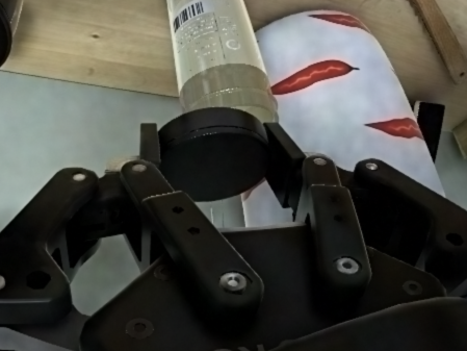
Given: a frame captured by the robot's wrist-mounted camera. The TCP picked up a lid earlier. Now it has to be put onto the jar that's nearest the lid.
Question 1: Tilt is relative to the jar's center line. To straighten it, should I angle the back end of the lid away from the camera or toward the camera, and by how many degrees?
Away from the camera, 12 degrees
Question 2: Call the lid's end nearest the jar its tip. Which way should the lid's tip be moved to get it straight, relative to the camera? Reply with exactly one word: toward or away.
toward
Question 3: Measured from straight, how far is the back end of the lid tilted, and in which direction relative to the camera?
12°, toward the camera
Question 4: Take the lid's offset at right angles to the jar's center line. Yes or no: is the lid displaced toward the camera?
Yes
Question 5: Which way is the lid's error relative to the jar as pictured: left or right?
Left
